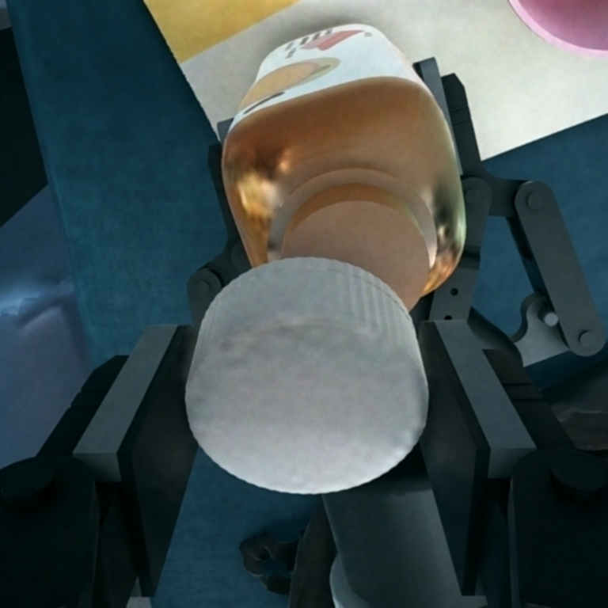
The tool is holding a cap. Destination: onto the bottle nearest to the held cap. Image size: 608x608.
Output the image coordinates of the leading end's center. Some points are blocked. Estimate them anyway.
(307, 349)
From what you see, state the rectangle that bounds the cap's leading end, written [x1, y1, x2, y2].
[199, 255, 414, 427]
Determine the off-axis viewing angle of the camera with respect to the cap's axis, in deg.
38
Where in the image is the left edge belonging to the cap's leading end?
(200, 355)
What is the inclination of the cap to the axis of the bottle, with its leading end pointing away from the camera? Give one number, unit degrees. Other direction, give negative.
-4
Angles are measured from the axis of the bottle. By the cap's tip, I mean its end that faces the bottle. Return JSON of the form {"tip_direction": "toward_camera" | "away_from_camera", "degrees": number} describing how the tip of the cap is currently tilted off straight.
{"tip_direction": "toward_camera", "degrees": 4}
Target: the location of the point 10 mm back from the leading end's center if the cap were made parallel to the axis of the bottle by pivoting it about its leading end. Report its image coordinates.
(306, 384)
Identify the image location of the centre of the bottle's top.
(353, 272)
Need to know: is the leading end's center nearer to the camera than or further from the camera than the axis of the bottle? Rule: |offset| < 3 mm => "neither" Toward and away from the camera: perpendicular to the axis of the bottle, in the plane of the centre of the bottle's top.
neither
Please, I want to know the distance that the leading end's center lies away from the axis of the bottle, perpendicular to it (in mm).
10.1
